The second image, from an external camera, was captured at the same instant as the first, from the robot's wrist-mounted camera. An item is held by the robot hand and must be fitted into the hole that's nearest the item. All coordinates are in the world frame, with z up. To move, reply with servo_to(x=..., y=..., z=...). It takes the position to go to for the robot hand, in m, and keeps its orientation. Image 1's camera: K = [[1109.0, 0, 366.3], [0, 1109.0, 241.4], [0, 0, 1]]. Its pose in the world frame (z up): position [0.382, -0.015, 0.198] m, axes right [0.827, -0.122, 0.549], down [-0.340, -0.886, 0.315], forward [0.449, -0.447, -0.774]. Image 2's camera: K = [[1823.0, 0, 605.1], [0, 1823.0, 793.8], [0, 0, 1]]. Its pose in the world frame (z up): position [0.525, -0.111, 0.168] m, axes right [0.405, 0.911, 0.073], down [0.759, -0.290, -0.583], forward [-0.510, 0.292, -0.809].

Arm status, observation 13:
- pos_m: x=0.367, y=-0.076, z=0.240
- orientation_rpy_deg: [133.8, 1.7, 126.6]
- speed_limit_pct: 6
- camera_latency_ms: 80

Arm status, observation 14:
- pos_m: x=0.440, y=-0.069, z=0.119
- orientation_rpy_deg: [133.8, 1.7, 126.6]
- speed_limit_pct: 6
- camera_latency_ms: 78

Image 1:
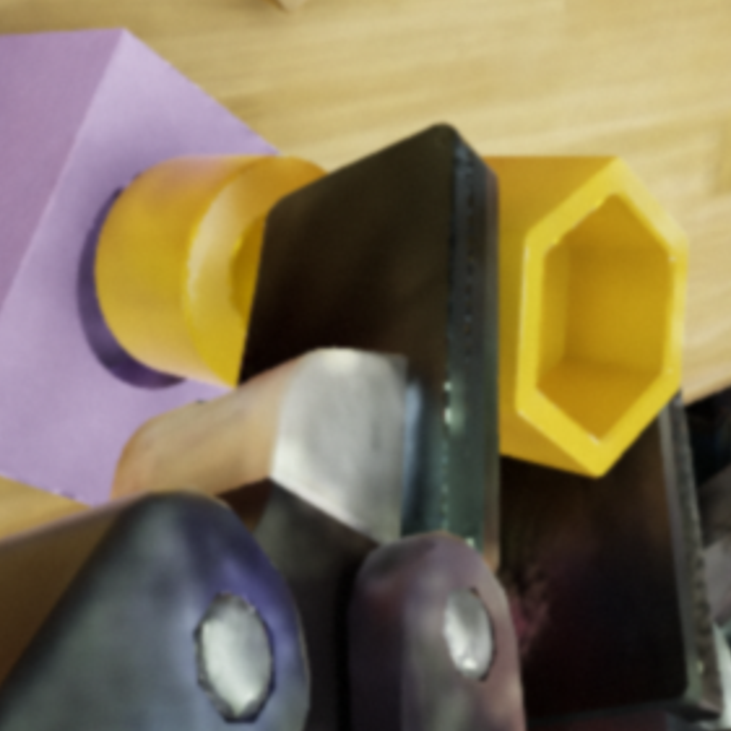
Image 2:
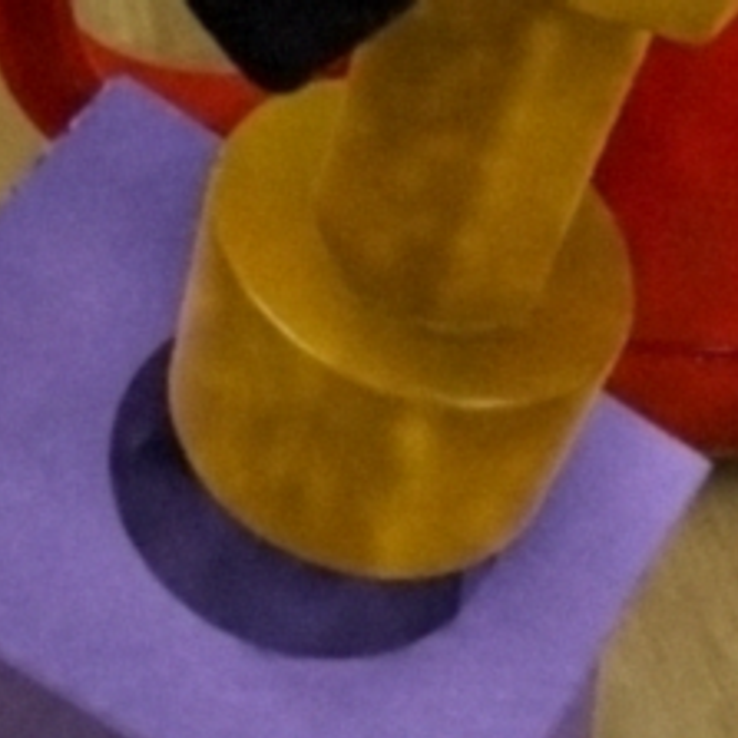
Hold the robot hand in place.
servo_to(x=0.440, y=-0.069, z=0.119)

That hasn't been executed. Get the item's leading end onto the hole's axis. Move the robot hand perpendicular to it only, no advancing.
servo_to(x=0.441, y=-0.072, z=0.119)

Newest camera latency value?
78 ms
